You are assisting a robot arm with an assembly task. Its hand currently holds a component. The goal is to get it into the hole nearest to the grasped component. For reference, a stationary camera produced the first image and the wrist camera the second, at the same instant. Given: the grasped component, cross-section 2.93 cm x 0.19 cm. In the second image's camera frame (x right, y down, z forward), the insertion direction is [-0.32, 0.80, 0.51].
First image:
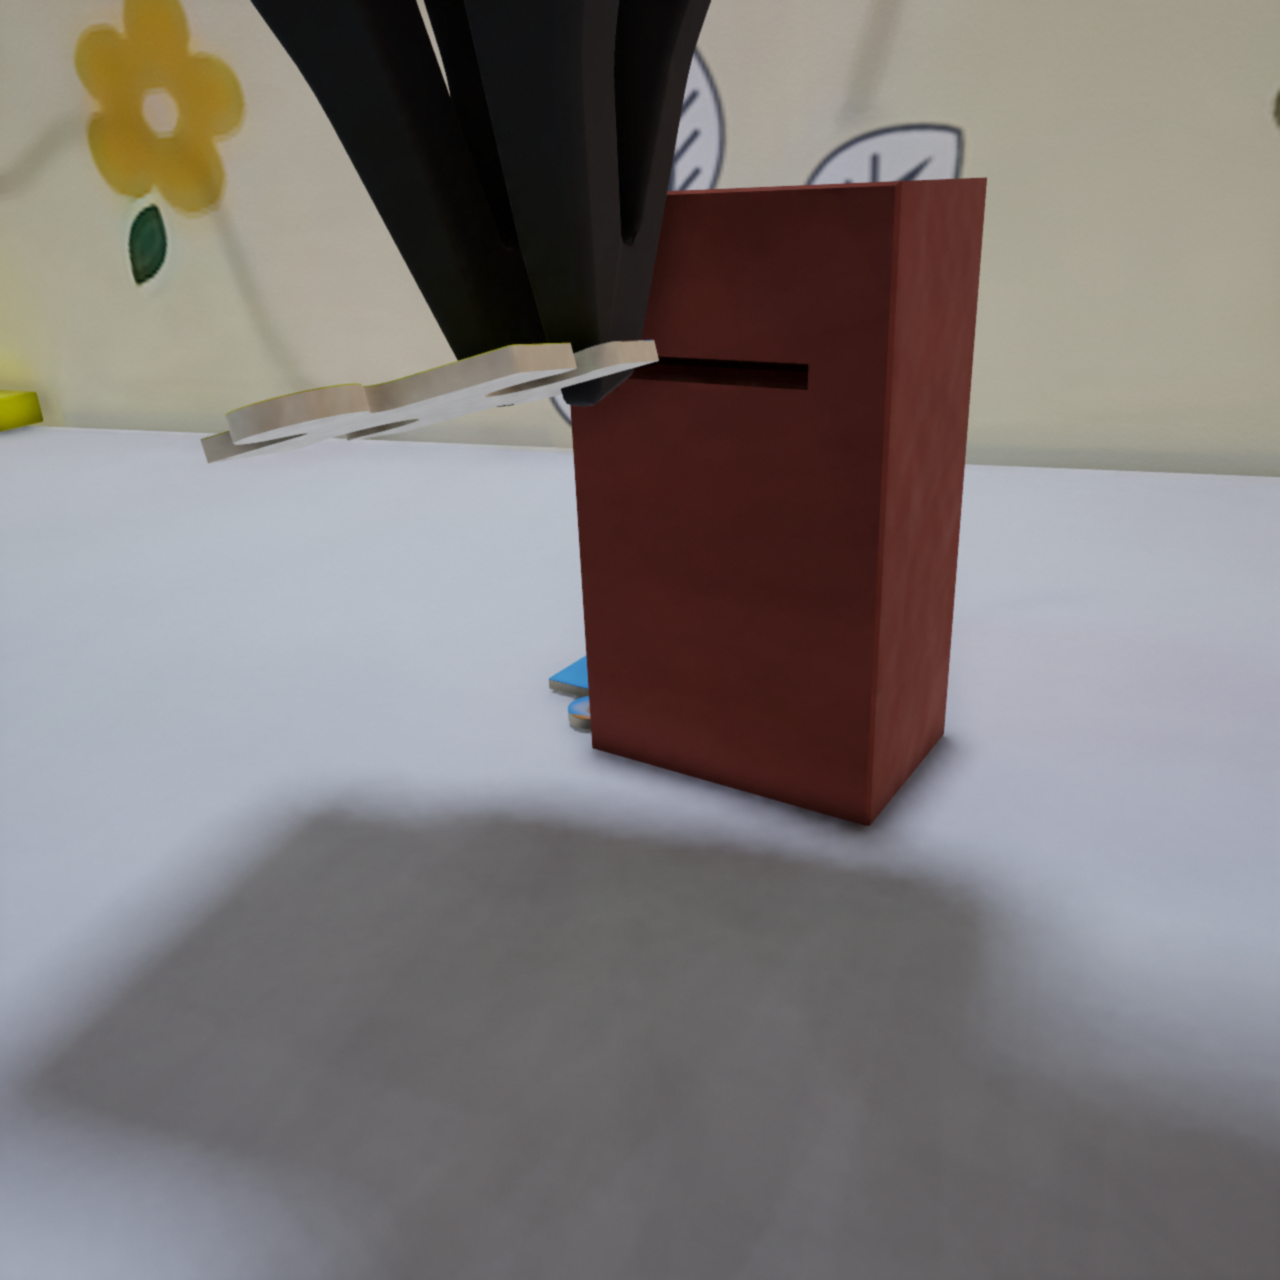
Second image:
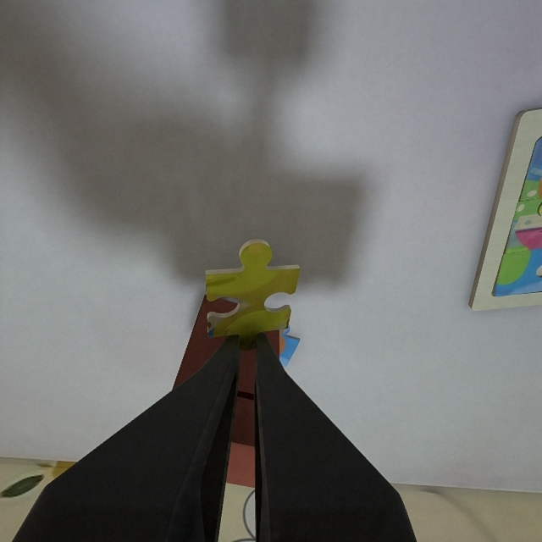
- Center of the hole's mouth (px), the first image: [703, 371]
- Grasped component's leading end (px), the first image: [566, 383]
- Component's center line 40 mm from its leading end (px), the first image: [343, 409]
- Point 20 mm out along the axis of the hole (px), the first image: [619, 396]
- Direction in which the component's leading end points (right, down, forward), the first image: [0.35, -0.26, 0.90]
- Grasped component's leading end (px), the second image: [247, 348]
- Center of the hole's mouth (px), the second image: [232, 392]
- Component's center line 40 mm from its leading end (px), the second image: [254, 268]
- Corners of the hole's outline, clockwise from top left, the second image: [200, 381], [264, 396], [264, 402], [198, 387]
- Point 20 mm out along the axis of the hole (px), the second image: [244, 364]
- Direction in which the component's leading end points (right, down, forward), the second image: [-0.10, 0.77, 0.63]
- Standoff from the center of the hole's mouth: 33.3 mm
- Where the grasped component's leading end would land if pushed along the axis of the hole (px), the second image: [226, 398]
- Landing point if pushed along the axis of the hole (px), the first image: [718, 343]
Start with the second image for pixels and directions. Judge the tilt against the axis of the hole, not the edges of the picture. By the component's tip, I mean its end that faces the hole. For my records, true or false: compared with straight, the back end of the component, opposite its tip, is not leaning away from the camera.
True
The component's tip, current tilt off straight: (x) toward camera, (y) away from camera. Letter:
y
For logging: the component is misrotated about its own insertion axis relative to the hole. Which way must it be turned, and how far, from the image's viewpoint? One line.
clockwise 16 degrees
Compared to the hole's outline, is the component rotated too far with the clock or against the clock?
against
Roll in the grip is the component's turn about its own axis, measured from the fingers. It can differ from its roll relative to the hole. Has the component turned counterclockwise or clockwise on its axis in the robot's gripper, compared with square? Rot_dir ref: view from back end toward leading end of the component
Counterclockwise
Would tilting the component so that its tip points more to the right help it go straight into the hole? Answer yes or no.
no
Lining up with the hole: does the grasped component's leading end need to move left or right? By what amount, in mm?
Right, 1.5 mm
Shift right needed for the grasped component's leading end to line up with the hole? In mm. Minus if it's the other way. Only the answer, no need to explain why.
+1.5
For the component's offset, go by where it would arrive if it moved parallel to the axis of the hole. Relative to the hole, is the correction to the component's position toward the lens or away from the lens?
Away from the lens
